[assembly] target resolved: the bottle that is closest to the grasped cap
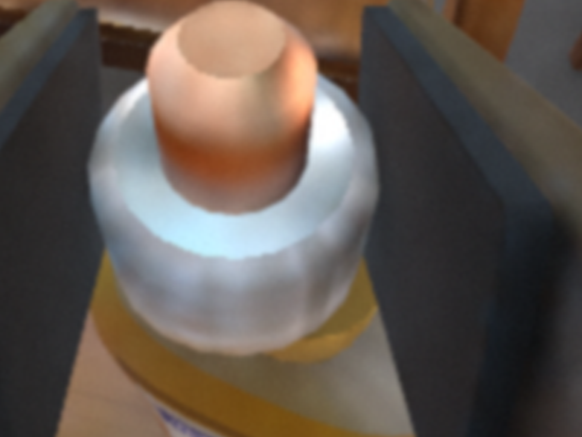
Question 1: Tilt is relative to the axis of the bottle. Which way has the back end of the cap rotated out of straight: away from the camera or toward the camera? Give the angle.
Away from the camera, 6.6°
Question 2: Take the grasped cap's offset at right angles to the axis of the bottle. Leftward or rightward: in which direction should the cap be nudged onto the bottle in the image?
Rightward
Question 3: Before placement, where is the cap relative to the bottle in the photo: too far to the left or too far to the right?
It's too far to the left.
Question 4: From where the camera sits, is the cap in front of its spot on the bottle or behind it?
in front
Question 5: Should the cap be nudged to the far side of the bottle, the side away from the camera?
Yes
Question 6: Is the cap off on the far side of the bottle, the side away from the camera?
No
